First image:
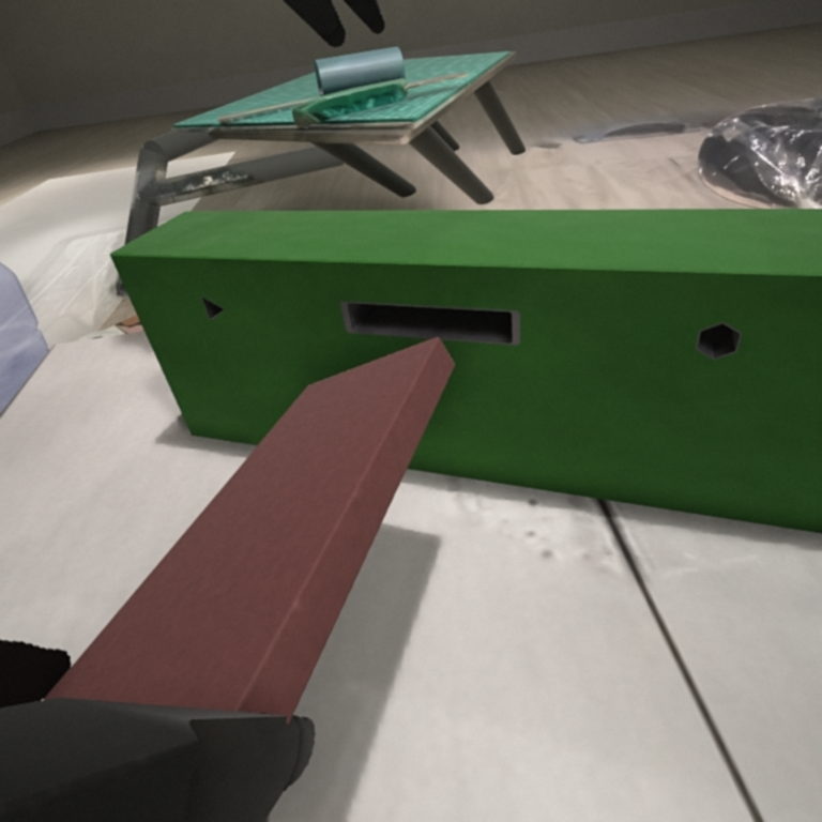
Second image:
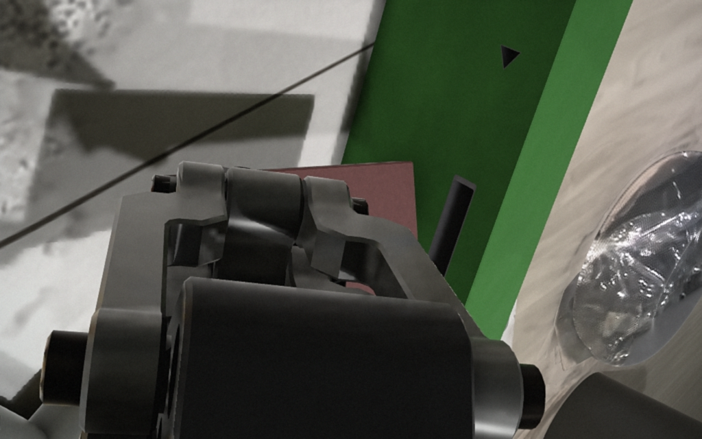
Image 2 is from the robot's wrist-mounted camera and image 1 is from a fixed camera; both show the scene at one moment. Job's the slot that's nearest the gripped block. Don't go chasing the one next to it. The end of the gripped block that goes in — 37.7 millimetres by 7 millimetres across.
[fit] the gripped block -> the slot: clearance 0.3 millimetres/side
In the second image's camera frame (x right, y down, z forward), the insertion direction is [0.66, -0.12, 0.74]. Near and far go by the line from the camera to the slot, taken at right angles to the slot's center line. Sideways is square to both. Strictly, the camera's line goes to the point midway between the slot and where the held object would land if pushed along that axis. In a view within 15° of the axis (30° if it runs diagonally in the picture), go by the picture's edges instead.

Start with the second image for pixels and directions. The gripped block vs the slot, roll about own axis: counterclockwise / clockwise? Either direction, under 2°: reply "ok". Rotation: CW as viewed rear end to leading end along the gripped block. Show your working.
Across its leading end, its midline runs from (404, 160) to (411, 285)
Matched to the slot, that would run from (426, 166) to (390, 277)
So it's rolled about 25° counterclockwise
Final answer: counterclockwise
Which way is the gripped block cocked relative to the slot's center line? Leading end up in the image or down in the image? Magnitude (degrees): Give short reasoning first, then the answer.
Leading end at (408, 223)
10 mm back along its center line: (386, 227)
If it were straight, that would be at (386, 227)
The difference has a component of 0.1 px down in the image
At about 3.59 px/mm, that's 0.1 / 3.59 = 0.0 mm
Its rear end leans asin(0.0 / 10) = 0° that way
Final answer: 0°
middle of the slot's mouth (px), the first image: (426, 322)
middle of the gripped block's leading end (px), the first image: (377, 374)
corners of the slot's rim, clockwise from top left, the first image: (346, 302), (512, 311), (512, 343), (352, 331)
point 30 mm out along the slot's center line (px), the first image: (376, 401)
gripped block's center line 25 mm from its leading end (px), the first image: (325, 451)
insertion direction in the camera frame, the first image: [0.33, -0.60, 0.73]
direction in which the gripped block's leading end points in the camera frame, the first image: [0.33, -0.60, 0.73]
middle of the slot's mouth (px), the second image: (444, 242)
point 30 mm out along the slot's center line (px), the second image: (381, 257)
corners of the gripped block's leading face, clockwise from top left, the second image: (394, 161), (414, 160), (421, 286), (402, 284)
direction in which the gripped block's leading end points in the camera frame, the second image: [0.66, -0.12, 0.74]
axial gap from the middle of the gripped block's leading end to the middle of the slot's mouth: 15.8 mm
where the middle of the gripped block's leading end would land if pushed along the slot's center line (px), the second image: (440, 217)
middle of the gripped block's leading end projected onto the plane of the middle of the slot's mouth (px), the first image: (402, 336)
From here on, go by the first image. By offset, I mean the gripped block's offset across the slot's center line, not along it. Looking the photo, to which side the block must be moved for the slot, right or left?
Right
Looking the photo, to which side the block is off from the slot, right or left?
Left
